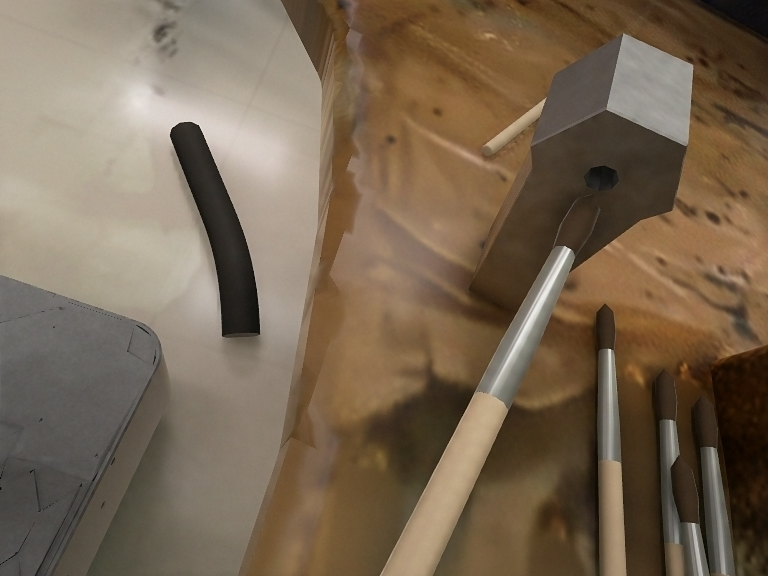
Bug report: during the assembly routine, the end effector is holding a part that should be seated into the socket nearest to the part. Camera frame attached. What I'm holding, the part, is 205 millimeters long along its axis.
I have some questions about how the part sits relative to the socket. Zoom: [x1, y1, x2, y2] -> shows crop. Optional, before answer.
[520, 130, 660, 270]
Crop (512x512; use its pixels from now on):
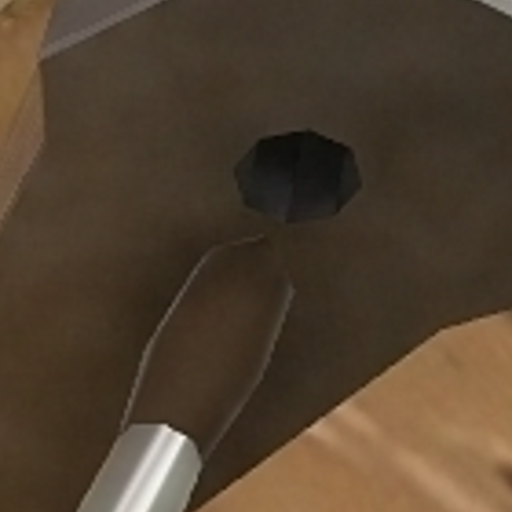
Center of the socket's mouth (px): (296, 178)
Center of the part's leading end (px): (265, 235)
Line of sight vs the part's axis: 43°
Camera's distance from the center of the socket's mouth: 11.4 cm
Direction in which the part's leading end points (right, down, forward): [0.51, -0.73, 0.45]
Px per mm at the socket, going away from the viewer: 13.8
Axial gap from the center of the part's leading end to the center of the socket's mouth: 2.7 mm
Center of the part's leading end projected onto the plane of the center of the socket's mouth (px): (272, 205)

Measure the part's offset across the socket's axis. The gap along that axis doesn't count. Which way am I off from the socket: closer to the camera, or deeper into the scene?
Deeper into the scene.

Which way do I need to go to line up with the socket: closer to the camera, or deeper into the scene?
Closer to the camera.

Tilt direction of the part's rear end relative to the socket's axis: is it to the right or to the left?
Left

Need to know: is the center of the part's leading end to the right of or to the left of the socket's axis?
Left
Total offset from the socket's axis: 2.4 mm
